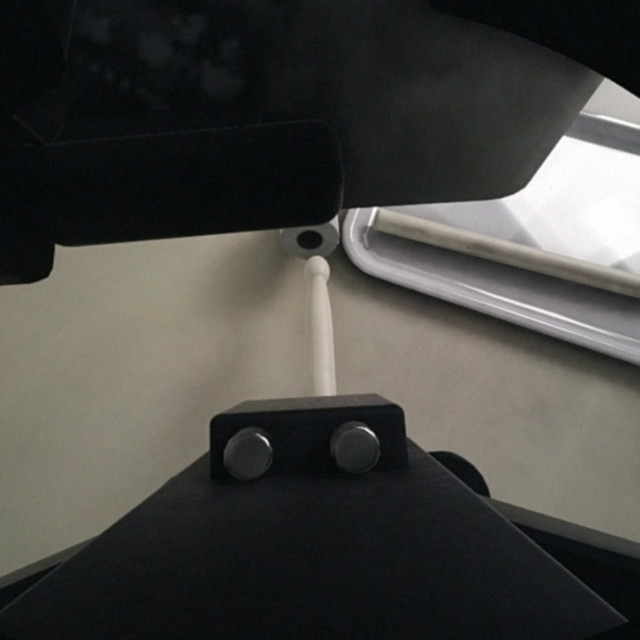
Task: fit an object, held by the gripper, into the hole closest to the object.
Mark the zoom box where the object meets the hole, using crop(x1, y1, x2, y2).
crop(260, 210, 380, 330)
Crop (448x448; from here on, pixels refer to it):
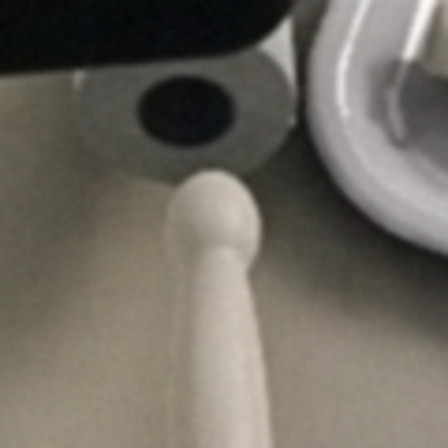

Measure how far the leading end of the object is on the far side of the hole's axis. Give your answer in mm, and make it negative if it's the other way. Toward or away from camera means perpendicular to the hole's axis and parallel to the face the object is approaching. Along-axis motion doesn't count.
0.2

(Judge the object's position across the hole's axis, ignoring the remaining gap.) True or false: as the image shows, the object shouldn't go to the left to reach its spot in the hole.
False

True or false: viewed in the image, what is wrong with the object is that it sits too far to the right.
True

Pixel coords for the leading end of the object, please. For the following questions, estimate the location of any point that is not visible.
(210, 180)

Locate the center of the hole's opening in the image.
(186, 112)

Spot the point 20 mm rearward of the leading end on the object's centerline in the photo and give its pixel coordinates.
(214, 283)

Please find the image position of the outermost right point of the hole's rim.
(232, 111)

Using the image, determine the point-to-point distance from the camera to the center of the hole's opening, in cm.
19.7 cm

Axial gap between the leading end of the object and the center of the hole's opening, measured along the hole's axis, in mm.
14.5 mm

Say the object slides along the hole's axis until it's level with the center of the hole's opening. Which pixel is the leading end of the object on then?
(208, 113)

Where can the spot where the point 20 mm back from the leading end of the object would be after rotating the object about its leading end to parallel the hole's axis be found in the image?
(215, 283)
